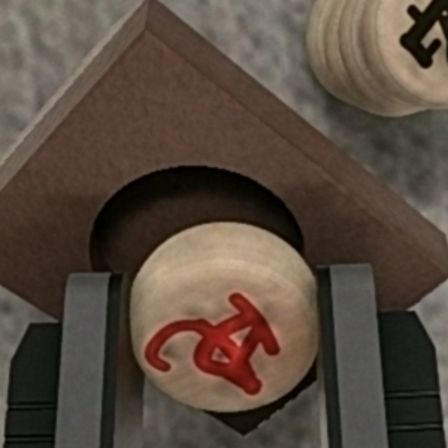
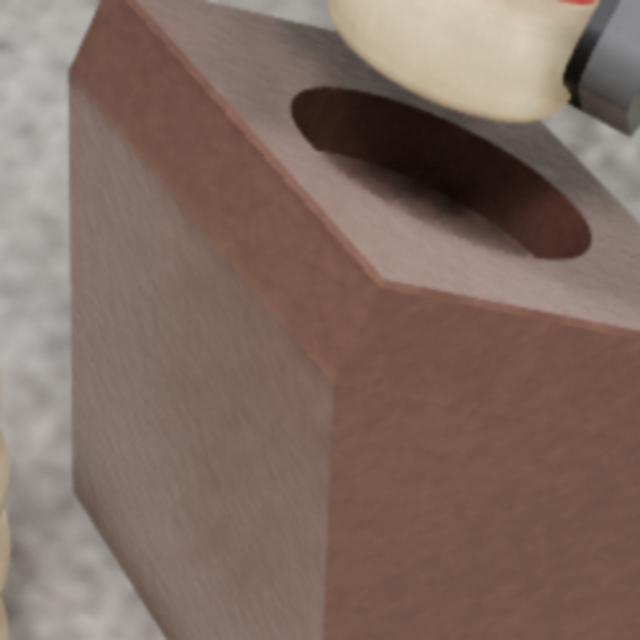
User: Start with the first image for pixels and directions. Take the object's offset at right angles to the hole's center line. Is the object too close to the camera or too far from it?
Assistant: Too close

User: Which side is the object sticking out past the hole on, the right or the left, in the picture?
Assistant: right

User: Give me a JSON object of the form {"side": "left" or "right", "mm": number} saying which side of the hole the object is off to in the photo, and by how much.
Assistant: {"side": "right", "mm": 4.3}

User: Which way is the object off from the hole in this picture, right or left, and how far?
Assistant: Right, 4.3 mm

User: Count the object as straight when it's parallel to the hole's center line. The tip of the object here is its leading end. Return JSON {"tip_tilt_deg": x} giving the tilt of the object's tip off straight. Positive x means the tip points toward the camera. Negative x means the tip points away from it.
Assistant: {"tip_tilt_deg": -5}

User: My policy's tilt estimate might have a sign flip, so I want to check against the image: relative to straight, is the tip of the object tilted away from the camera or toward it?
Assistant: The tip is tilted away from the camera.
